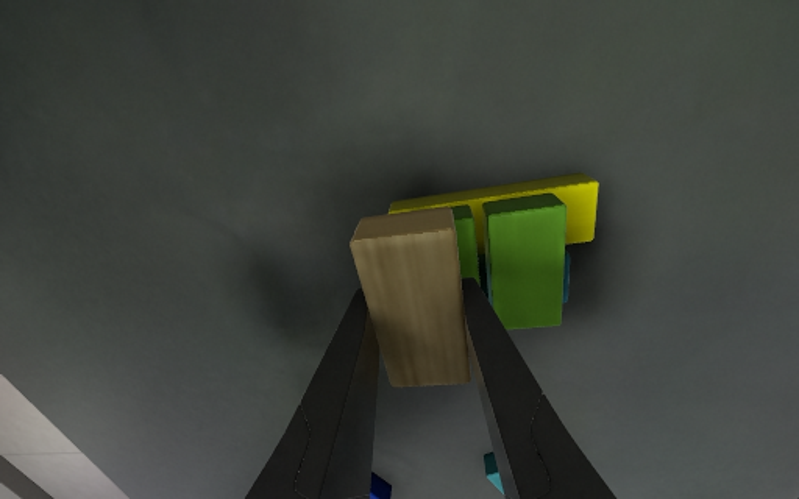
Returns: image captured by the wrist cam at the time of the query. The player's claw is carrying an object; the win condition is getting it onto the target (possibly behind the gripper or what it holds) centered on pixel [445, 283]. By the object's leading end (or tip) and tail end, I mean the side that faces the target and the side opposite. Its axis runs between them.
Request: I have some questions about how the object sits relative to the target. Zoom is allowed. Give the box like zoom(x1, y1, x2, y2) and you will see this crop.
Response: zoom(180, 60, 550, 430)
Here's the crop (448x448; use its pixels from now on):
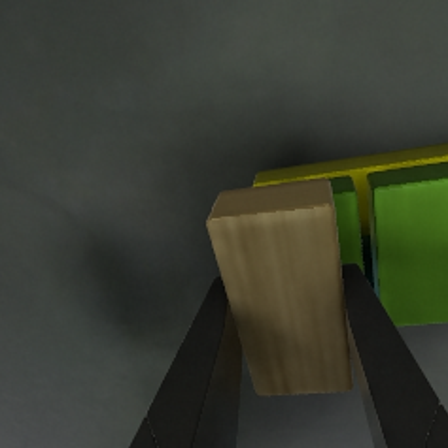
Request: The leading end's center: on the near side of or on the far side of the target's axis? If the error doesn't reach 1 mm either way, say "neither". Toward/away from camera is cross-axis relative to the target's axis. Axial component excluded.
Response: Near side
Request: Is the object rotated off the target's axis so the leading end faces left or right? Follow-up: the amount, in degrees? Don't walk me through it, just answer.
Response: 1° left
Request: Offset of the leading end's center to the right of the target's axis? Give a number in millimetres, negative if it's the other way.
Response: -10
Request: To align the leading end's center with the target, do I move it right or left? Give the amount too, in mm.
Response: 10 mm right
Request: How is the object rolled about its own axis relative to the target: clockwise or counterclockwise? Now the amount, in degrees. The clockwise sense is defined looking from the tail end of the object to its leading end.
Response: 0°
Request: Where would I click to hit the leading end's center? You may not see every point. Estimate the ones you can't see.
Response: x=290, y=277
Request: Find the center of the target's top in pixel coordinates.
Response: x=322, y=271
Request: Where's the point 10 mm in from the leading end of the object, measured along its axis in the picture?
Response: x=289, y=302
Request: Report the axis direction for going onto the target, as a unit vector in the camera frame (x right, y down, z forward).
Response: [0.09, -0.46, 0.88]
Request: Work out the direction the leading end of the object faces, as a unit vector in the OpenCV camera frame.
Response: [0.08, -0.50, 0.86]
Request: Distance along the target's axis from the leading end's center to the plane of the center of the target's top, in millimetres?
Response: 25 mm
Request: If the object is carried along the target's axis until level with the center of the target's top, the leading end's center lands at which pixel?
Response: x=292, y=233
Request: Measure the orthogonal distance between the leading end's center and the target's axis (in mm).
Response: 17
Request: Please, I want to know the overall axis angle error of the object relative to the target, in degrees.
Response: 3
